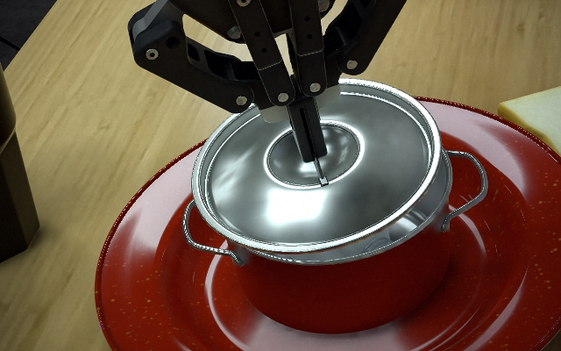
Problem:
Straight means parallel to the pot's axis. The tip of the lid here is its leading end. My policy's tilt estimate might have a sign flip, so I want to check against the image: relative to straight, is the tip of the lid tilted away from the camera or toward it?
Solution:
The tip is tilted away from the camera.
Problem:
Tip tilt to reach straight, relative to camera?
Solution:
4° toward the camera.
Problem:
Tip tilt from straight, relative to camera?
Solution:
4° away from the camera.
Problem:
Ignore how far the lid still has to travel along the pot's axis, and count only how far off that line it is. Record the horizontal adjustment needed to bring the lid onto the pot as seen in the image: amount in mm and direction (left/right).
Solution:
5 mm right
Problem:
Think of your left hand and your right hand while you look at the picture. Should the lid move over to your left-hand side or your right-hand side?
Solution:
It should move over to the right-hand side.
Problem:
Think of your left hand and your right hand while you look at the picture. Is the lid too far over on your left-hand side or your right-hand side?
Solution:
It's too far over on the left-hand side.
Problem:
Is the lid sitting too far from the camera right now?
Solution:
No
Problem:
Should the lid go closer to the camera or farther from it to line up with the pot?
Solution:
Farther
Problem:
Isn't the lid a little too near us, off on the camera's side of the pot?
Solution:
Yes
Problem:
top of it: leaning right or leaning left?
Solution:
left
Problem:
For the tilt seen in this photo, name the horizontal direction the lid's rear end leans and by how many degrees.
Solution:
Left, 3°
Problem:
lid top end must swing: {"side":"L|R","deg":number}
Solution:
{"side":"R","deg":3}
